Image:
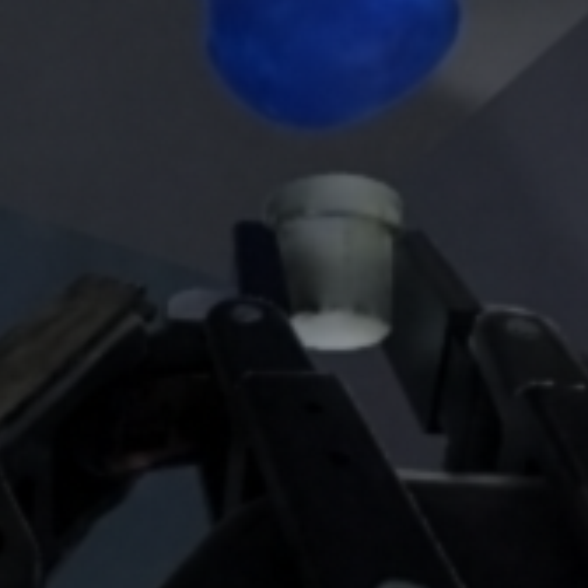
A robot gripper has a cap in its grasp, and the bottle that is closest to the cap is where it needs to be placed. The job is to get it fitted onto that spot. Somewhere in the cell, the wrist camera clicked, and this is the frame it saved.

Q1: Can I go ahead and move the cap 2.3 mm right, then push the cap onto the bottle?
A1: No. Swing the cap's back end 8 degrees towards the camera, pivoting on its leading end. Then make that move, and slide it straight on.

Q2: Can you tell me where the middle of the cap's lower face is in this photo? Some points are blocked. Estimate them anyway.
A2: (330, 208)

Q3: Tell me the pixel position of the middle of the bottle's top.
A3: (339, 98)

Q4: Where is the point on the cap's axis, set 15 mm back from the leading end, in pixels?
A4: (332, 280)

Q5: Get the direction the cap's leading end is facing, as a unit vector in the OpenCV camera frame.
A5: [0.08, -0.90, 0.43]

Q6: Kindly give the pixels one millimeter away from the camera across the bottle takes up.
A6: 3.4

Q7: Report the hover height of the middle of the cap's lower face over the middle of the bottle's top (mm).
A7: 28.3

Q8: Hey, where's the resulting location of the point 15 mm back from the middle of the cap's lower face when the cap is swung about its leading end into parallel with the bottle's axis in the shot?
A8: (331, 275)

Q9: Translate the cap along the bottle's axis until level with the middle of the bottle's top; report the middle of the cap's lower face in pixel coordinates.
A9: (328, 97)

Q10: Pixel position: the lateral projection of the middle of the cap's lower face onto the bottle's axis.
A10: (343, 208)
